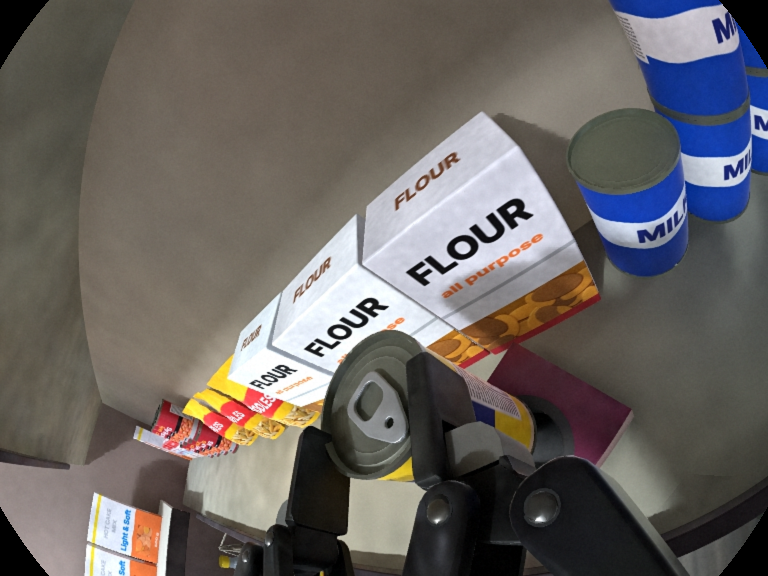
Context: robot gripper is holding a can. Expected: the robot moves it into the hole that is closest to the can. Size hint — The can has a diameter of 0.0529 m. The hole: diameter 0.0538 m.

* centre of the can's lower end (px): (491, 438)
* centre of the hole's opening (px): (515, 453)
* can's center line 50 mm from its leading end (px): (439, 424)
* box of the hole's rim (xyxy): [473, 406, 562, 500]
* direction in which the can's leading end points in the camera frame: [0.70, 0.48, 0.52]
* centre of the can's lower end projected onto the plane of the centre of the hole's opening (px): (497, 439)
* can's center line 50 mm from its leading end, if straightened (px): (438, 425)
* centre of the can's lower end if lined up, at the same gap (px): (510, 452)
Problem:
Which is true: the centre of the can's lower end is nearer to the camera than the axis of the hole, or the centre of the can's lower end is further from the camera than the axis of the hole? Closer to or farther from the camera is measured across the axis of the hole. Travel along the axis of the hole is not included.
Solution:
further
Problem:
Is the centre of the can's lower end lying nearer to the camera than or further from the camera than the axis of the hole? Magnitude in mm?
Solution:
further, 13 mm
